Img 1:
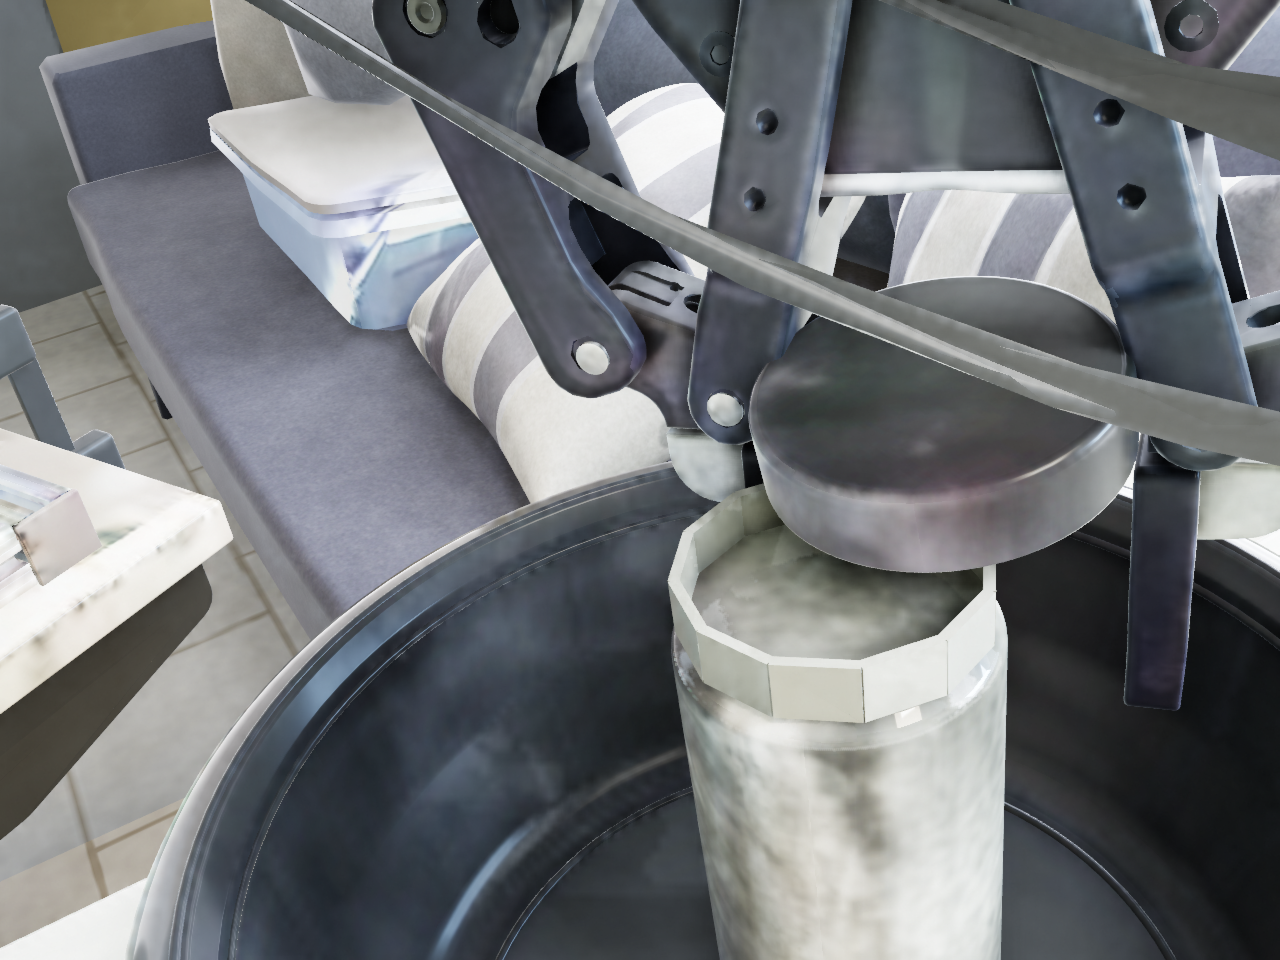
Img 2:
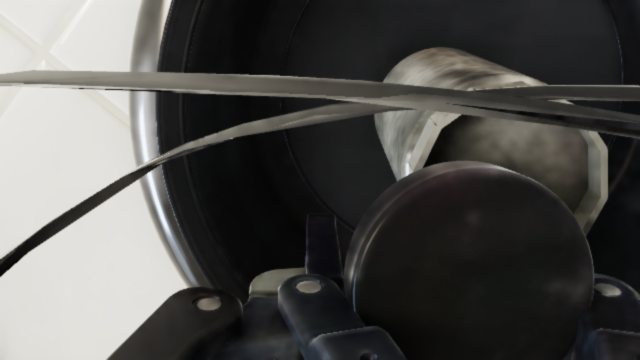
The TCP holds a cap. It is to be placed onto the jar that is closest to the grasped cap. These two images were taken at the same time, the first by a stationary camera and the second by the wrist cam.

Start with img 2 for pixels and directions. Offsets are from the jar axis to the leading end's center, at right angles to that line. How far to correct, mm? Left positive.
-11 mm
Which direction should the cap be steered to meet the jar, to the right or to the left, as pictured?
It should be steered to the right.
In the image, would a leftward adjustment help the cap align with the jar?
No
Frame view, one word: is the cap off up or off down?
down
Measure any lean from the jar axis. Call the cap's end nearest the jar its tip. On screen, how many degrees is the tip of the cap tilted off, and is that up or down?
7°, down
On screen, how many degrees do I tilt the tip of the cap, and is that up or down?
7°, up
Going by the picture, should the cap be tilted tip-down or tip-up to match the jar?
tip-up
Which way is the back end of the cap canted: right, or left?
It's canted right.
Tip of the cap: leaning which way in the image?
Left
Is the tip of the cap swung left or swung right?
It's swung left.
